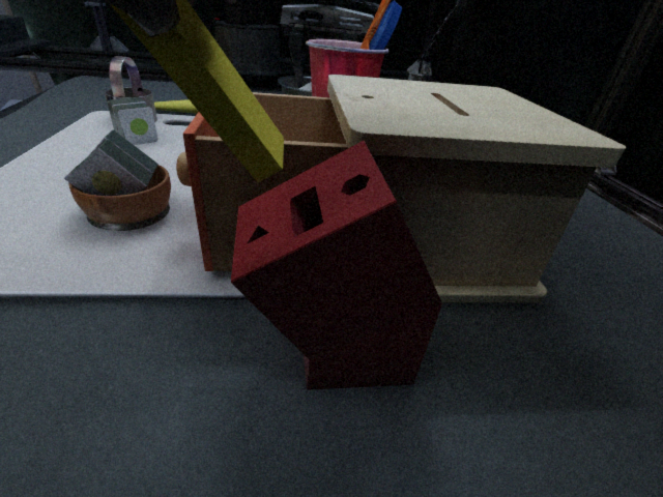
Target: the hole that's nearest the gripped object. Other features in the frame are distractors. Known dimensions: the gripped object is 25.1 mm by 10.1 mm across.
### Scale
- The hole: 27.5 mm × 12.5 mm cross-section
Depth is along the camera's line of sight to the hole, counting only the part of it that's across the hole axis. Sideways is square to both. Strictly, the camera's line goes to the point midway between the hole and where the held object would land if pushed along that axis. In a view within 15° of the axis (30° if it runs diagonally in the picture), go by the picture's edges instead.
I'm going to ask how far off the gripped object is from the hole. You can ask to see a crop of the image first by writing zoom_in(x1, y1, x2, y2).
zoom_in(90, 10, 380, 300)
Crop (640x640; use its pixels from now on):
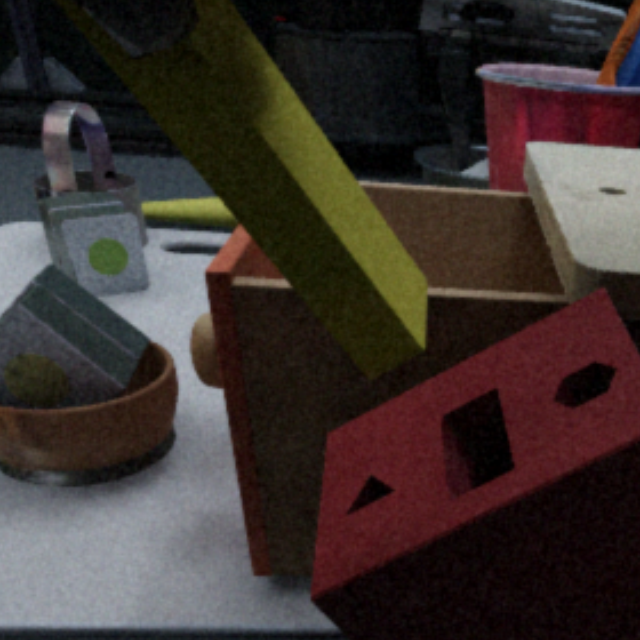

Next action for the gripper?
Swing the gripped object's tail end 3.4° right, pivoting on its leading end. Turn it 3.8° counterclockwise, as seen from its tail end. Then slide it straight in.

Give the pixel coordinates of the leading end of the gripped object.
[402, 330]

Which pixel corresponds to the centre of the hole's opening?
[474, 440]

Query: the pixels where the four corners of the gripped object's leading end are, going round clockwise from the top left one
[382, 311], [429, 283], [425, 353], [372, 385]

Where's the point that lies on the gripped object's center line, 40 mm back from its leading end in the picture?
[220, 91]

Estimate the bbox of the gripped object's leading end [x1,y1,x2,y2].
[372, 283, 429, 385]

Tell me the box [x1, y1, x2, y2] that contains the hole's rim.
[440, 387, 515, 501]

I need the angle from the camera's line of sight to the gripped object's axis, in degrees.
70.1°

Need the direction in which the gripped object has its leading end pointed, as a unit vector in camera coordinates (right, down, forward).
[0.50, 0.64, 0.59]

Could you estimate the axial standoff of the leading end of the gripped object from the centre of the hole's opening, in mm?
24 mm

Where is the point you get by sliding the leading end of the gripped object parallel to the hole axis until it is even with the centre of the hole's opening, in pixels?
[475, 440]
